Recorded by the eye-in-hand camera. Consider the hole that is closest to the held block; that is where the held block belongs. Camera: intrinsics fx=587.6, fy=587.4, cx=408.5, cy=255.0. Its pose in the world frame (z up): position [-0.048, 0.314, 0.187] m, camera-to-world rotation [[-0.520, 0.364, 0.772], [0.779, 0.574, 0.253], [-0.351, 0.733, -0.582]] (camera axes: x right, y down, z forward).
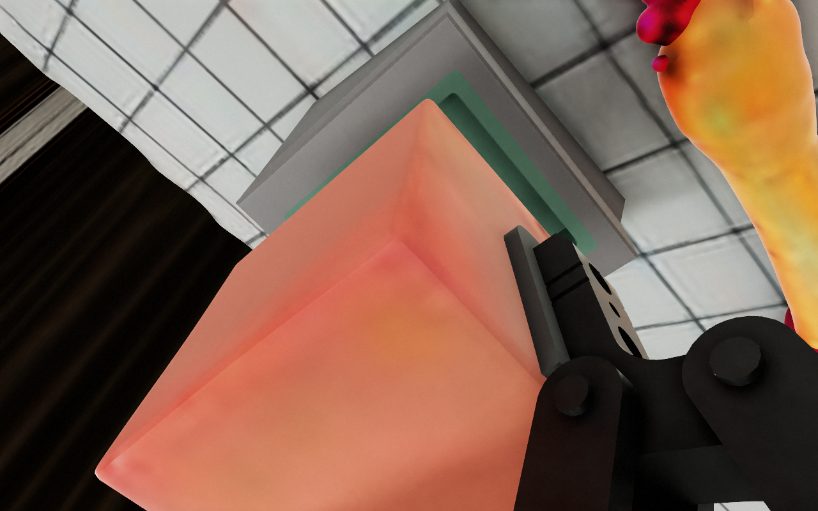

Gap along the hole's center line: 55 mm

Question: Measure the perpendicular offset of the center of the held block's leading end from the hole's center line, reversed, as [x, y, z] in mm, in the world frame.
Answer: [6.4, 11.8, 3.3]

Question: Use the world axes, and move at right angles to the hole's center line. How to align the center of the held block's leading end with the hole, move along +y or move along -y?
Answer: +y

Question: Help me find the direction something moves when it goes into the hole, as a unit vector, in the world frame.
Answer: [0.46, 0.00, -0.89]
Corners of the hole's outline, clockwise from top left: (301, 218), (454, 90), (580, 244), (428, 342)
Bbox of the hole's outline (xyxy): [301, 90, 580, 342]

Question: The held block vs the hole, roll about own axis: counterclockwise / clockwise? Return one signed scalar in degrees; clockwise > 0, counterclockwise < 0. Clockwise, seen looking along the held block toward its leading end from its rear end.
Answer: -1

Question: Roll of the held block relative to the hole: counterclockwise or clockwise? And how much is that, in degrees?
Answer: 1 degree counterclockwise
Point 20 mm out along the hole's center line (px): (437, 259)
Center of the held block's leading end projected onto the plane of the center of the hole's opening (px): (426, 197)

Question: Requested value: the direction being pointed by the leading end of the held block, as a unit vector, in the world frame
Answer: [0.45, 0.00, -0.89]

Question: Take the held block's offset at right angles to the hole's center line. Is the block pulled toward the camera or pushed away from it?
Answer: pulled

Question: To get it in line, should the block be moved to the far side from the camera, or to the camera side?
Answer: To the far side from the camera, 13 mm.
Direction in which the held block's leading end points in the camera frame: [0.08, -0.49, 0.87]
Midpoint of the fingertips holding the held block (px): (405, 353)

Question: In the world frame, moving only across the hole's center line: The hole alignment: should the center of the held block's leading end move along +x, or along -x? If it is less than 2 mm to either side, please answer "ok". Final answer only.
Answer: +x
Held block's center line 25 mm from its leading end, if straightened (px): (409, 339)
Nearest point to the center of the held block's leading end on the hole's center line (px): (433, 322)
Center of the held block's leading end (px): (416, 280)
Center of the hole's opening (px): (439, 231)
